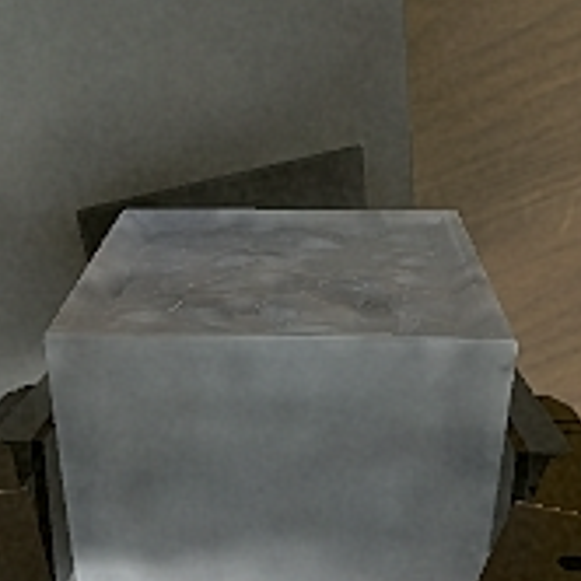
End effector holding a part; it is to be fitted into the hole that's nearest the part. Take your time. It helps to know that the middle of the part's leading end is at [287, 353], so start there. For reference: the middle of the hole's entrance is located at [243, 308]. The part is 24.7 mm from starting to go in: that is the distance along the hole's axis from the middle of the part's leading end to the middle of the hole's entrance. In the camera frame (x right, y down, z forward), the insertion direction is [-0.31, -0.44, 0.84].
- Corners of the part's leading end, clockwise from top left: [122, 207], [458, 209], [431, 481], [144, 474]
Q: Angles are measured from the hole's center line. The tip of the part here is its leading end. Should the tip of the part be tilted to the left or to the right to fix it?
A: The tip should be tilted to the left.
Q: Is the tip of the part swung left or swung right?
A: It's swung right.
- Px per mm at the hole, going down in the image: 4.8
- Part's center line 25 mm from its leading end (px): [282, 424]
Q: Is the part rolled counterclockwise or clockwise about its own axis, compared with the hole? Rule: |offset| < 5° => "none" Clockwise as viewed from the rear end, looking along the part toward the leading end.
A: Clockwise
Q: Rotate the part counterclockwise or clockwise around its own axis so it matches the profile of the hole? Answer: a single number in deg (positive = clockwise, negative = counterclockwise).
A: -7
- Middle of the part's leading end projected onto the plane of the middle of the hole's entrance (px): [243, 305]
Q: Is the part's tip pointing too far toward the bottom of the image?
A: No
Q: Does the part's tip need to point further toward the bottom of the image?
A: Yes
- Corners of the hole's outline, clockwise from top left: [74, 210], [362, 143], [380, 388], [134, 460]
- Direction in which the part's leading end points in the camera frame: [0.07, -0.49, 0.87]
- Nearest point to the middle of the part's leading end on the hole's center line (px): [287, 356]
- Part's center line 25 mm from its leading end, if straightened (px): [344, 416]
